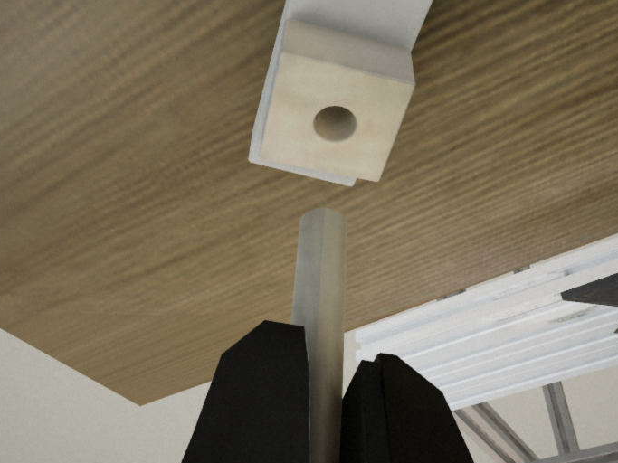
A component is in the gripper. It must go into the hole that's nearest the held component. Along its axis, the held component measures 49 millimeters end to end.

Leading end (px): (323, 223)
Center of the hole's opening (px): (335, 124)
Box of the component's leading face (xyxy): [300, 207, 347, 238]
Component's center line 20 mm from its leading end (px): (318, 316)
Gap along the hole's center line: 34.9 mm
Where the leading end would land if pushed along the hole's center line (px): (326, 111)

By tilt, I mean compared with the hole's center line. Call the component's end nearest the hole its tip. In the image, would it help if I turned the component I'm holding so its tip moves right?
No

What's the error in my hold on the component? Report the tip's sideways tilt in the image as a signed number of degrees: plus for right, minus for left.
2°

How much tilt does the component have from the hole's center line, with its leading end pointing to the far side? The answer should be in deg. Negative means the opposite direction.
-5

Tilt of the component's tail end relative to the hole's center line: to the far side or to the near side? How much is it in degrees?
5° to the far side

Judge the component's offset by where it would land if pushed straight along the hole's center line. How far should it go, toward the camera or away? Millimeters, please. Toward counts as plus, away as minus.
-3.5 mm
